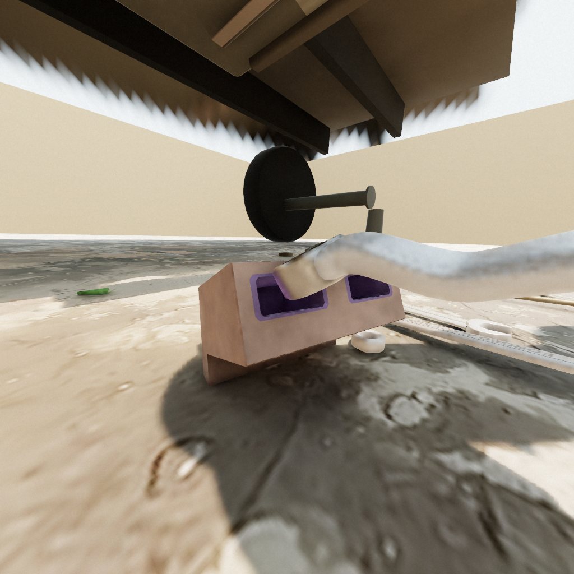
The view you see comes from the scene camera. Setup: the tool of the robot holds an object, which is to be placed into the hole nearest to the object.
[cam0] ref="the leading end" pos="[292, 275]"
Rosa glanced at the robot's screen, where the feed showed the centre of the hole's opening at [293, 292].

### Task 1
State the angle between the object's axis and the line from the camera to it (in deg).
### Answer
35.4
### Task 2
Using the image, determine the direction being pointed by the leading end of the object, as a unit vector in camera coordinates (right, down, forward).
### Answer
[-0.52, 0.16, 0.84]
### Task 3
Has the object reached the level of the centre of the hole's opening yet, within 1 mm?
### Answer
yes
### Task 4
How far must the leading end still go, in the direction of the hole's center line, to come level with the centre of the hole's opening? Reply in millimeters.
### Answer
0.6 mm
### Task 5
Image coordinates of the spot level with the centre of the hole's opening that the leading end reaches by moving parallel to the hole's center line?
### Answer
[291, 275]
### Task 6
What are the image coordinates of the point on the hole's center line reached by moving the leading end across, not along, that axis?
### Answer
[294, 292]
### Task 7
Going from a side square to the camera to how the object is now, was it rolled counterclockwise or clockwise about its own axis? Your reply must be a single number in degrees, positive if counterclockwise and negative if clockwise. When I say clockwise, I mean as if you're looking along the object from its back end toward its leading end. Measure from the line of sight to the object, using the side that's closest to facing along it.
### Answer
+8.7
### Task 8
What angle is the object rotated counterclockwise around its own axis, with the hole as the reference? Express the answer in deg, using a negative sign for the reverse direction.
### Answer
+21.8
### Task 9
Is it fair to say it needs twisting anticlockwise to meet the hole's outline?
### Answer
No
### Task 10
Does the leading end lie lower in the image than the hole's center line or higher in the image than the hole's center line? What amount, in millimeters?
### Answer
6.2 mm higher
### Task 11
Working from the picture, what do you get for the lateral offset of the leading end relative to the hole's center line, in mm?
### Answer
6.4
